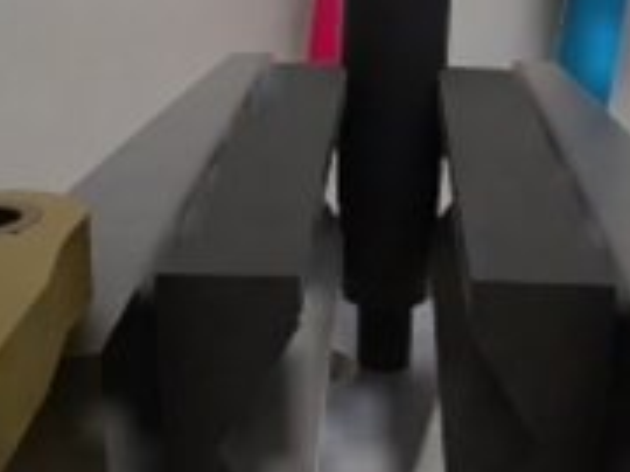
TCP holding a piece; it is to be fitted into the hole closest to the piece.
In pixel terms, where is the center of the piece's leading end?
(383, 362)
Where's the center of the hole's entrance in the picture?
(298, 362)
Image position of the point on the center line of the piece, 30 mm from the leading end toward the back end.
(392, 81)
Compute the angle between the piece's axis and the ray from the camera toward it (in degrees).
68°
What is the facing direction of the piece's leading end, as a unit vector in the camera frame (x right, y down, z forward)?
[-0.06, 0.89, 0.44]
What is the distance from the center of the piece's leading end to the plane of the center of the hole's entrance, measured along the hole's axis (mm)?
0.8 mm
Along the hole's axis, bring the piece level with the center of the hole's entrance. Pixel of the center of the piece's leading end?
(382, 369)
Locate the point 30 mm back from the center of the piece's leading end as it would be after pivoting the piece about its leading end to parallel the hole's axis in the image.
(417, 83)
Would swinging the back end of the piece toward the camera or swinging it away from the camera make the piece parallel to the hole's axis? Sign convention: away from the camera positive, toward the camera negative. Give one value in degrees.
0
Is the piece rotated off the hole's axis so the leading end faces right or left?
right
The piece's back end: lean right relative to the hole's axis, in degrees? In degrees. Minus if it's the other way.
-5
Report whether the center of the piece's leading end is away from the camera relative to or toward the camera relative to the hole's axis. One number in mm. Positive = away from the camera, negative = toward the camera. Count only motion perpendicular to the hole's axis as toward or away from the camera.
0.4
